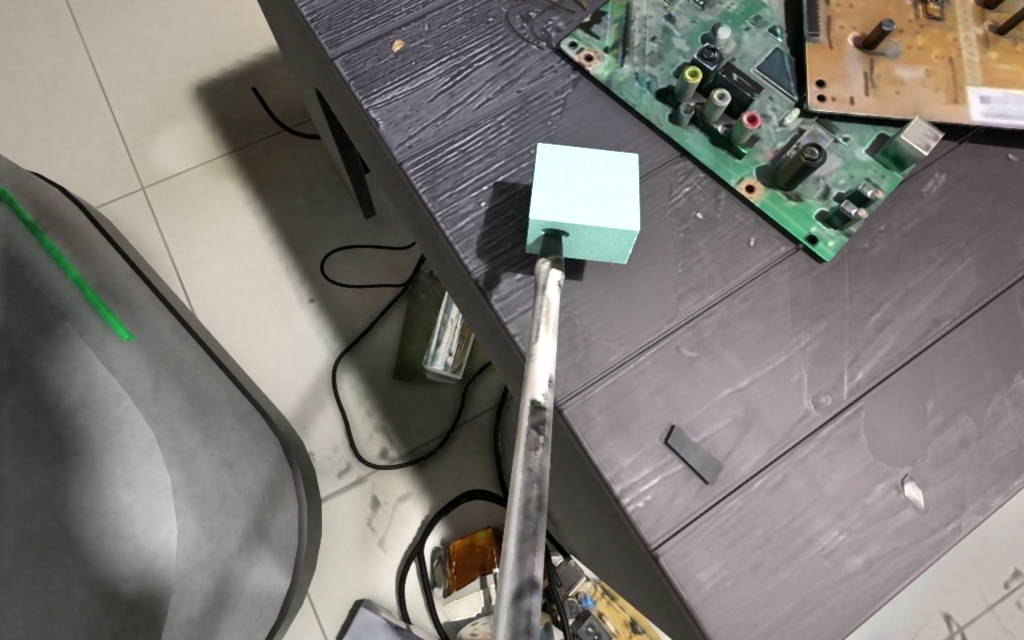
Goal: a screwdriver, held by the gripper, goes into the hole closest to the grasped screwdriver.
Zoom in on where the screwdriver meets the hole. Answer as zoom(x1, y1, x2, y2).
zoom(520, 210, 620, 310)
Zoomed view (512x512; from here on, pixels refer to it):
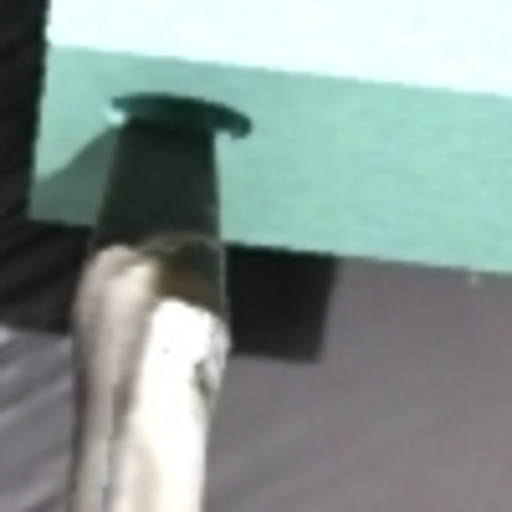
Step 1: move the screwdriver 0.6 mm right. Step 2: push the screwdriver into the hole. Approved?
No. Tilt the screwdriver's rear end 22° to the far side, pivoting on its leading end. Then make that move, and guide it straight in.
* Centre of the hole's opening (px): x=178, y=118
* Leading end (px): x=168, y=127
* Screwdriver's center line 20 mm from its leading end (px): x=153, y=290
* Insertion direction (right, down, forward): [0.10, -0.86, 0.50]
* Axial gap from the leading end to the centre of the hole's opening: 0.9 mm
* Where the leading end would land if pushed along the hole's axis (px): x=169, y=116
